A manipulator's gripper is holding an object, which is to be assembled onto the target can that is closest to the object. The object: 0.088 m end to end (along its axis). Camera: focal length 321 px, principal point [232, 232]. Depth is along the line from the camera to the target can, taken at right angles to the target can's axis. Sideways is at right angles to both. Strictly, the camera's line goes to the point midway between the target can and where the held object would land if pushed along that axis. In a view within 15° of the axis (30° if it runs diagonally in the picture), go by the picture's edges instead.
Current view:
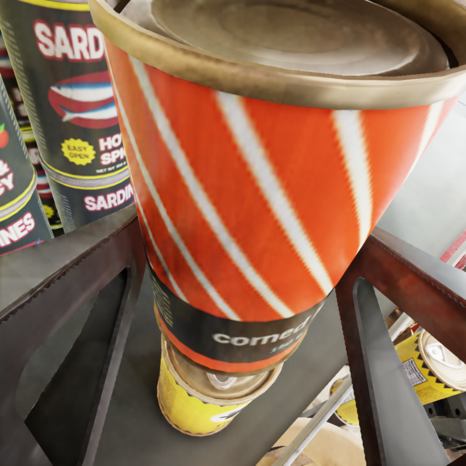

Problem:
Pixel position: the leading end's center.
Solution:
[233, 296]

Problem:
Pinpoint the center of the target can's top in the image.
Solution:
[225, 334]

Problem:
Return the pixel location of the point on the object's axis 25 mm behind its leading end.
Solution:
[241, 255]

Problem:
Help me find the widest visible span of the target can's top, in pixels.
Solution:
129

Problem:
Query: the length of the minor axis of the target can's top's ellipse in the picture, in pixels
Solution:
121

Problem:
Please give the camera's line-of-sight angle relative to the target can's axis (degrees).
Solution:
24

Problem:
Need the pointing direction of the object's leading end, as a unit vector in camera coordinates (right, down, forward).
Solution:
[-0.09, 0.63, 0.77]

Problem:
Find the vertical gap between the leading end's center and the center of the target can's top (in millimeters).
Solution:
33

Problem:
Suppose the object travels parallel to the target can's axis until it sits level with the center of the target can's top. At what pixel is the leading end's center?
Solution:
[217, 333]

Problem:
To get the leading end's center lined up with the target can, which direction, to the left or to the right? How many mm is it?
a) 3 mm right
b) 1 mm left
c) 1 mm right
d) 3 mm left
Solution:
a

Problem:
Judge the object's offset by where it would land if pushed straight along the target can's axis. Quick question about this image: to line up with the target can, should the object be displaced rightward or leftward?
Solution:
It should be displaced rightward.

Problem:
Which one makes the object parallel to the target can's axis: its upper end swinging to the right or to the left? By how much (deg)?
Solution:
6° right

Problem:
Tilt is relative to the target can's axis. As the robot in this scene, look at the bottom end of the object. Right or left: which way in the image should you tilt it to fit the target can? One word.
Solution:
left
